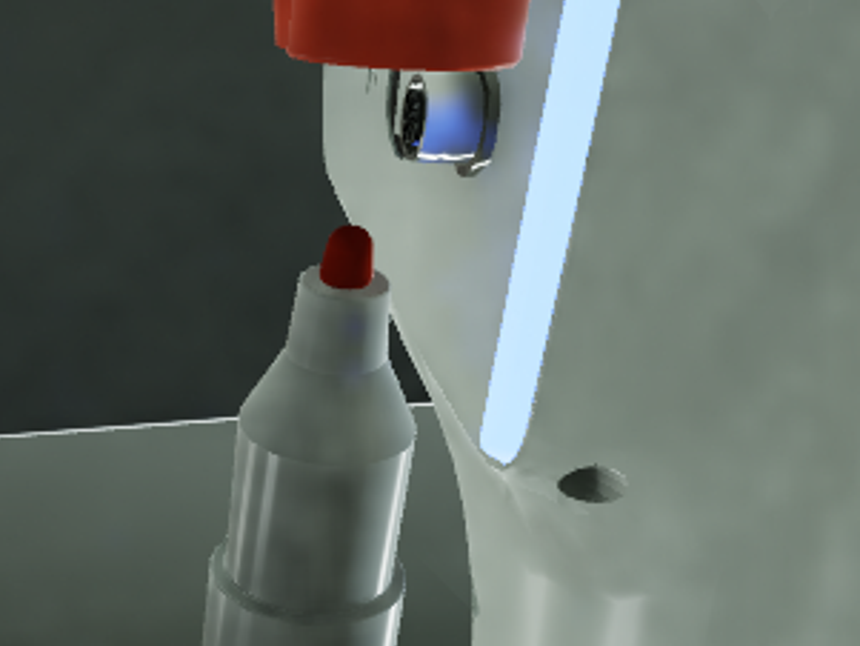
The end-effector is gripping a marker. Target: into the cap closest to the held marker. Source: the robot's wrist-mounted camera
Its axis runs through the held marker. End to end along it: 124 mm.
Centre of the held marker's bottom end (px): (352, 227)
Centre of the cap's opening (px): (401, 56)
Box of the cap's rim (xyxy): [299, 46, 504, 68]
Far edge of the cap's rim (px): (401, 47)
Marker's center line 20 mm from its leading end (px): (321, 465)

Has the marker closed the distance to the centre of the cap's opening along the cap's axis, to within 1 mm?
No
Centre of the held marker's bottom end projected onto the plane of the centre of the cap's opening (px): (367, 58)

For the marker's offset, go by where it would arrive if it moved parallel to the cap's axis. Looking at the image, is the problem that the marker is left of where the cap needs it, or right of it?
It's left of it.

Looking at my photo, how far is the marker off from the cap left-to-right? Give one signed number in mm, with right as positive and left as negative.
-2.4 mm

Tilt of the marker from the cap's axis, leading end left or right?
Right

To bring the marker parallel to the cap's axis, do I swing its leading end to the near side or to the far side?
Far side
